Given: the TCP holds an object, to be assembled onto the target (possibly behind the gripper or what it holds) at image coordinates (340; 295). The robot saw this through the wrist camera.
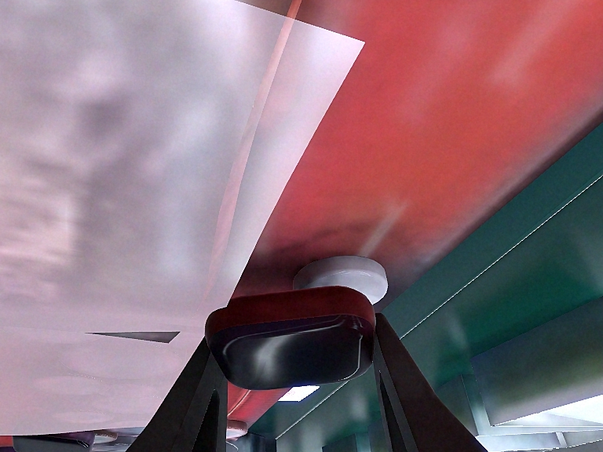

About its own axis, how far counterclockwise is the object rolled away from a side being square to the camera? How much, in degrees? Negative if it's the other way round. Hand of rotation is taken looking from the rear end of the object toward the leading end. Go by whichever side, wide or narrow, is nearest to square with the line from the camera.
5

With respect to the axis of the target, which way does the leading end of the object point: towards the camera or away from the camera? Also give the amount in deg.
away, 7 deg

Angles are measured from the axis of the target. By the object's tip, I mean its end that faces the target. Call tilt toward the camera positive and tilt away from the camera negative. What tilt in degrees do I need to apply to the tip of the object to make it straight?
+7°

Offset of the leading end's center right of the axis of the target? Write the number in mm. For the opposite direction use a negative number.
-15.0

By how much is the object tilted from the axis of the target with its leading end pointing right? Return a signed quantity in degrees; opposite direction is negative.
0

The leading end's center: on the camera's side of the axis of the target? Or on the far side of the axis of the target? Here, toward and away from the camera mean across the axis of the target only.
camera's side

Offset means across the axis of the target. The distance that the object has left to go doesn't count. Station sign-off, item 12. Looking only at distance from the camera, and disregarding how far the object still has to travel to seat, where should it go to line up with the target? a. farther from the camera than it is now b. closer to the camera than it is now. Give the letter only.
a
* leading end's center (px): [293, 322]
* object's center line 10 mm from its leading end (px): [295, 355]
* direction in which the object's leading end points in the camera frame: [-0.07, -0.73, 0.69]
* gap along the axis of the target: 10.8 mm
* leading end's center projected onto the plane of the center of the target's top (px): [291, 288]
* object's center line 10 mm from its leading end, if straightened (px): [295, 357]
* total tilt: 7 deg
